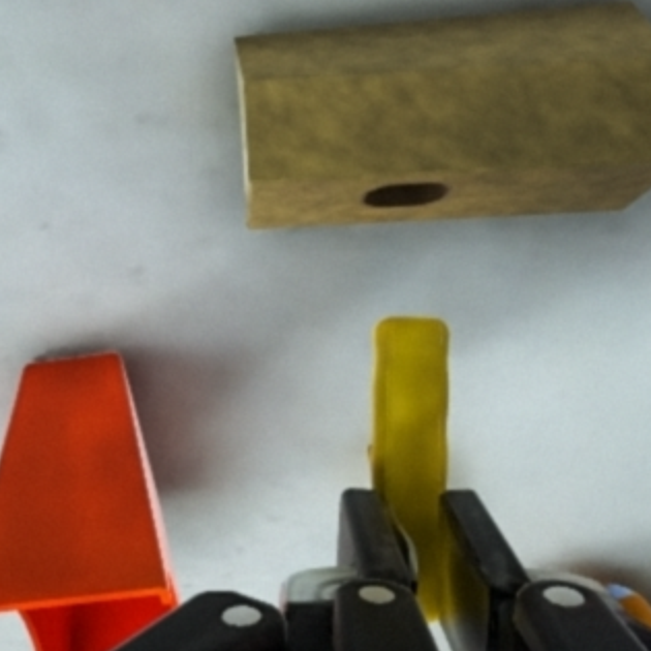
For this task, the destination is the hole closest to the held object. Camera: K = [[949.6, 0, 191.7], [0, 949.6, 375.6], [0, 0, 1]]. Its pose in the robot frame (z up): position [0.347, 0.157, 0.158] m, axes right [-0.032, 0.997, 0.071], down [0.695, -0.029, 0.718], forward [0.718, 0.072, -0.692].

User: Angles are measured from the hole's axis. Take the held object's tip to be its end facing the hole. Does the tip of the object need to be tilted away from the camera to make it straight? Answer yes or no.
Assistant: yes
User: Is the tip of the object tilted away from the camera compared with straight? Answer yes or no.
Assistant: no
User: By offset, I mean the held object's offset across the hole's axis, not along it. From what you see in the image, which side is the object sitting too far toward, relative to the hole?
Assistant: The left
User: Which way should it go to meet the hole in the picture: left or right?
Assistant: Right
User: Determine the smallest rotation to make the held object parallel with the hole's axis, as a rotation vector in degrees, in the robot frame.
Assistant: [-2, -8, 2]
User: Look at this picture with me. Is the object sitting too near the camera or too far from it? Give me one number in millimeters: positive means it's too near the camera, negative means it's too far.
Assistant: -8.4 mm
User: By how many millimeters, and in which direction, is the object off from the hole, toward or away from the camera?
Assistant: 8.4 mm away from the camera
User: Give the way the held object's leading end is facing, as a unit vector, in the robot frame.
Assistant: [-0.68, 0.05, -0.73]
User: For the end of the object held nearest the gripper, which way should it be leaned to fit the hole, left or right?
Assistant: right
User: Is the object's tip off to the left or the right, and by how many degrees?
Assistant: The right, 4.9°
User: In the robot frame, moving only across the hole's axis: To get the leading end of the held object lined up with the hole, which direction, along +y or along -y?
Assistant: -y
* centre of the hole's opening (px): (405, 195)
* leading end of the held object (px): (410, 317)
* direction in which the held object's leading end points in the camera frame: [0.02, -1.00, 0.02]
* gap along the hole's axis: 19.6 mm
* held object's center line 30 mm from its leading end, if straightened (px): (423, 488)
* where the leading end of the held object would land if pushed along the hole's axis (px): (402, 210)
